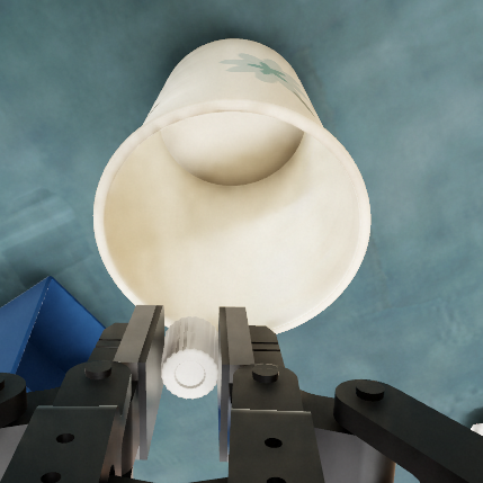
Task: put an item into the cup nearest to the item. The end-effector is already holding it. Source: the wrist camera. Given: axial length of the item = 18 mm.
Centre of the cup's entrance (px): [230, 235]
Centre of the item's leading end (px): [192, 341]
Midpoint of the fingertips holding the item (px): [190, 352]
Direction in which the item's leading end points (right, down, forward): [0.00, -0.34, 0.94]
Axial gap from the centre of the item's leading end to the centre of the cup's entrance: 13.8 mm
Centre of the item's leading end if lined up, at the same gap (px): [231, 264]
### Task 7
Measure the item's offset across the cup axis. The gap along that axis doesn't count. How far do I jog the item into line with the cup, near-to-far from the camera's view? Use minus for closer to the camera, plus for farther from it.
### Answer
-25.0 mm
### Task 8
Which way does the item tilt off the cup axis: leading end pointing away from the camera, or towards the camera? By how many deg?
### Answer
Away, 14 degrees
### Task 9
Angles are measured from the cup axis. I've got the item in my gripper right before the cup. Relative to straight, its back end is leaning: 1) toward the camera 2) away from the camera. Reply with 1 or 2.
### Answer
1
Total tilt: 14 degrees
